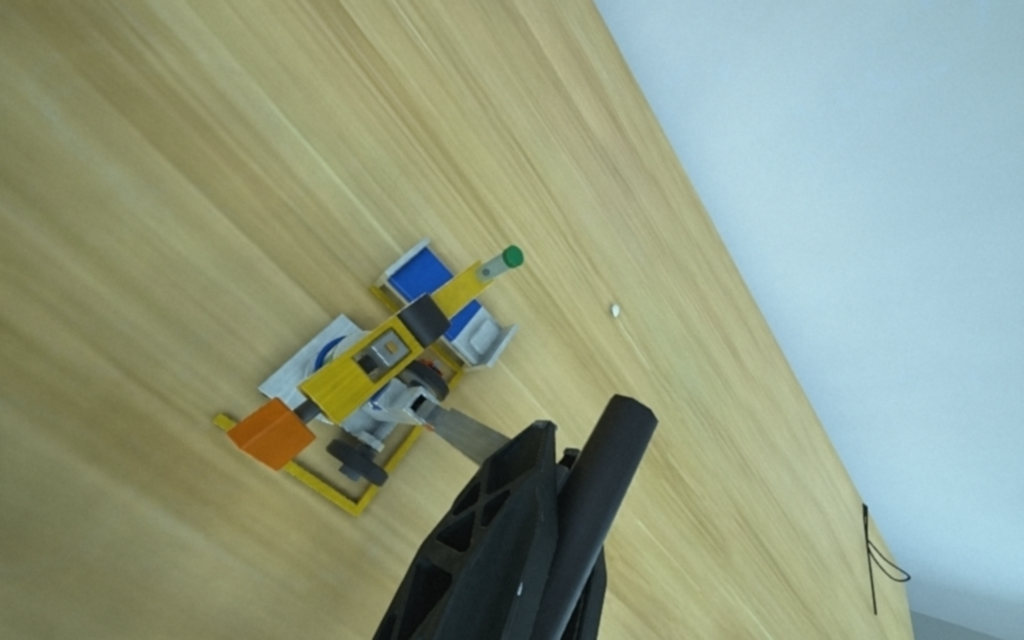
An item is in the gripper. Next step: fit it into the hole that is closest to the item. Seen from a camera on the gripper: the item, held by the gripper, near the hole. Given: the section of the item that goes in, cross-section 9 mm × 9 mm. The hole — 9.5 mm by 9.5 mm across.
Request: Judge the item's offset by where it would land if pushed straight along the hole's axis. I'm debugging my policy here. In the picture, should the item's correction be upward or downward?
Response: Upward
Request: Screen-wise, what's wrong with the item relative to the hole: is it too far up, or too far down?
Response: It's too far down on the screen.
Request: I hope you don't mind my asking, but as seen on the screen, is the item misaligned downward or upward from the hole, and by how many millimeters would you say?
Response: Downward, 2.0 mm
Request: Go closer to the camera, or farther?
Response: Farther.
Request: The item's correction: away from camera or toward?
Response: Away from the camera.
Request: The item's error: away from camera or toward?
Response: Toward the camera.
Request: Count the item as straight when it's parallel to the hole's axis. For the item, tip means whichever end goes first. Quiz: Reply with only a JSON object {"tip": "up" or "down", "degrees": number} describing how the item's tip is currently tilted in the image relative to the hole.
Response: {"tip": "up", "degrees": 13}
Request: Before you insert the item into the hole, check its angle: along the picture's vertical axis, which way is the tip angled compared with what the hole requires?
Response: Up
